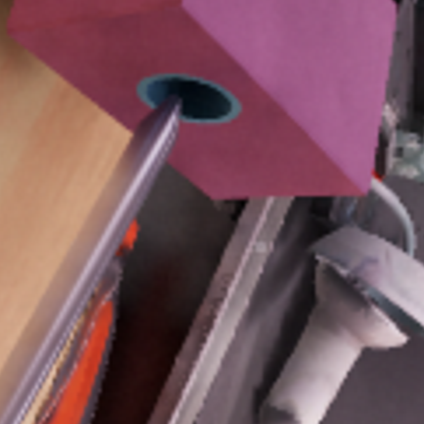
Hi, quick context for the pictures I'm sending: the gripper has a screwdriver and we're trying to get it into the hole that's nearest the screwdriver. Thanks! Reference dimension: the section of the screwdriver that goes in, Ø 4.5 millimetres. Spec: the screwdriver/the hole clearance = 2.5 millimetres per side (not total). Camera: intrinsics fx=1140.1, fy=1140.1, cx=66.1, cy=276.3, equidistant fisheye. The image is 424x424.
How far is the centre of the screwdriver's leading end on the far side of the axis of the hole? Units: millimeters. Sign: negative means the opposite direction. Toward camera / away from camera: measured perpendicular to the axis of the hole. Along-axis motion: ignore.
-2.7

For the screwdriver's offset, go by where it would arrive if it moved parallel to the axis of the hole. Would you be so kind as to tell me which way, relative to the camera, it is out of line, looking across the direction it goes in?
Toward the camera

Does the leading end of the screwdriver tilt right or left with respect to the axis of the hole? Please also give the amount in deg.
right, 15°

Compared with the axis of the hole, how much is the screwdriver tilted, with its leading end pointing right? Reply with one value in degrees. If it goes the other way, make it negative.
15
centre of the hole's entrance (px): (188,99)
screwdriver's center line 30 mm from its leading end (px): (38,339)
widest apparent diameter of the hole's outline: 89 px
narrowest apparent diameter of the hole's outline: 38 px
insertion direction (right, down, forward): [0.24, -0.93, 0.27]
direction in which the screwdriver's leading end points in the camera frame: [0.48, -0.84, 0.27]
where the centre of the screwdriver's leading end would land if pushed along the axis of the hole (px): (179,86)
